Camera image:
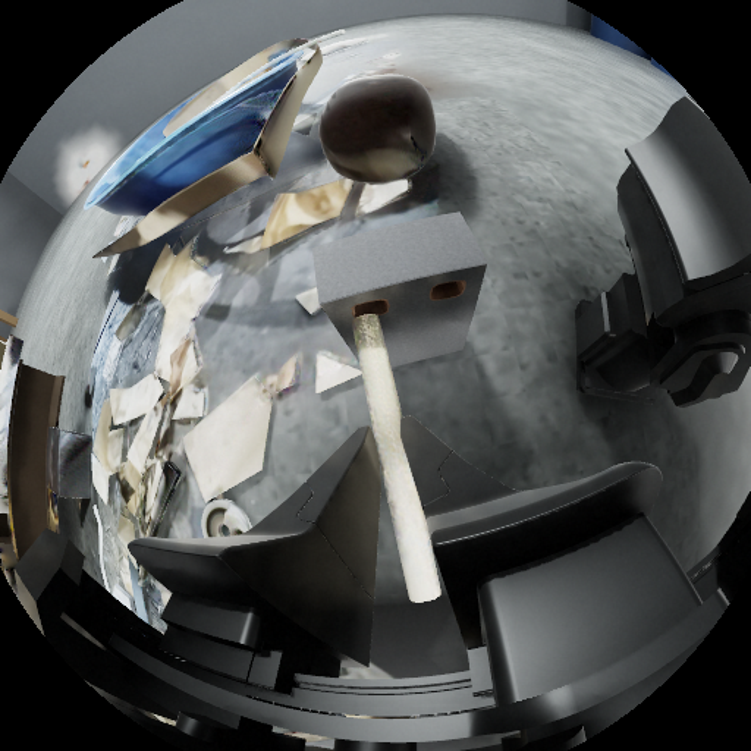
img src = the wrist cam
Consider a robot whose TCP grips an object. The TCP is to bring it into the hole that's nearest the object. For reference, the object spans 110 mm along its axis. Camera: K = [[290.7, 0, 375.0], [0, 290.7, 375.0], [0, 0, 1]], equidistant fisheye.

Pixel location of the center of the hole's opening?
(370, 309)
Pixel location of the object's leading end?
(365, 318)
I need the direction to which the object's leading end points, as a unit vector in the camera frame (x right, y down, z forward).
[-0.20, -0.92, 0.33]
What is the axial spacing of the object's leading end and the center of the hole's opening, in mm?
1.4 mm
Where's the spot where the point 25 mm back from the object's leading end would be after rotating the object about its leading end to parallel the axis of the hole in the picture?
(377, 375)
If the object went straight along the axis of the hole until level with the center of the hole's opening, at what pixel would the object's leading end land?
(364, 316)
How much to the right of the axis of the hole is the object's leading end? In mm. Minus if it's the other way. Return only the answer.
-3.1
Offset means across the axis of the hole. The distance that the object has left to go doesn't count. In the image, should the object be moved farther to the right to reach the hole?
Yes
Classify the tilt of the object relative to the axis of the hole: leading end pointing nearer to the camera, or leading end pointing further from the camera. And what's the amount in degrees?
Further, 1°
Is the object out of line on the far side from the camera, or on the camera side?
On the far side from the camera, 4.1 mm.
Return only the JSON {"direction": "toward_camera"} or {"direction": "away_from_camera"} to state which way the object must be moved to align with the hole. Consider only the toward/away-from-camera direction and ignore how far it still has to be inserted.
{"direction": "toward_camera"}
